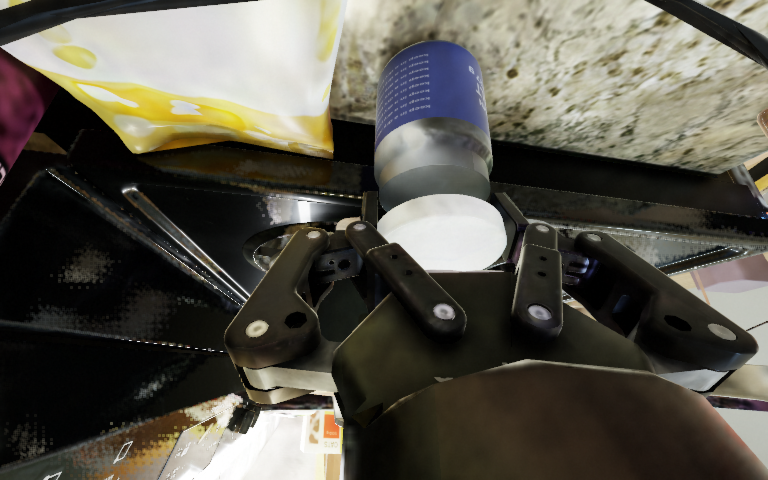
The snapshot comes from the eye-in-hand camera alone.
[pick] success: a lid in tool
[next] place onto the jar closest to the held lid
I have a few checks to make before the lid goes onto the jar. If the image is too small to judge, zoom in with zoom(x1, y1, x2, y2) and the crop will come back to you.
zoom(350, 120, 560, 330)
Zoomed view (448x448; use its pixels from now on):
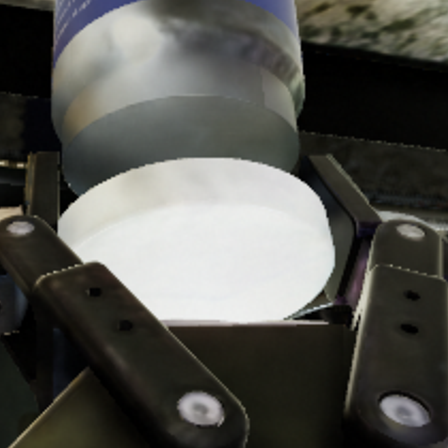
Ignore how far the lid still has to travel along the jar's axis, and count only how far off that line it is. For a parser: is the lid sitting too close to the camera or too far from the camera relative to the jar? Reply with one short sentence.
It is too far from the camera.
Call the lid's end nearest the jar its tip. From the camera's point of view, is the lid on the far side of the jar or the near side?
The far side
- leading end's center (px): (185, 247)
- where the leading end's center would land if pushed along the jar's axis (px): (180, 178)
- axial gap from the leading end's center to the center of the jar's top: 19.4 mm
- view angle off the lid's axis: 57°
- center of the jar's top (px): (177, 169)
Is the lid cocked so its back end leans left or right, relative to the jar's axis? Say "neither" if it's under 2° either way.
right
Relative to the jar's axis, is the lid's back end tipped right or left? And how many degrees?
right, 3°
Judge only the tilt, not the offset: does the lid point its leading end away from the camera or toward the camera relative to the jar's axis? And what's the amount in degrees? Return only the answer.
away, 9°
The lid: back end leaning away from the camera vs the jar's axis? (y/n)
no
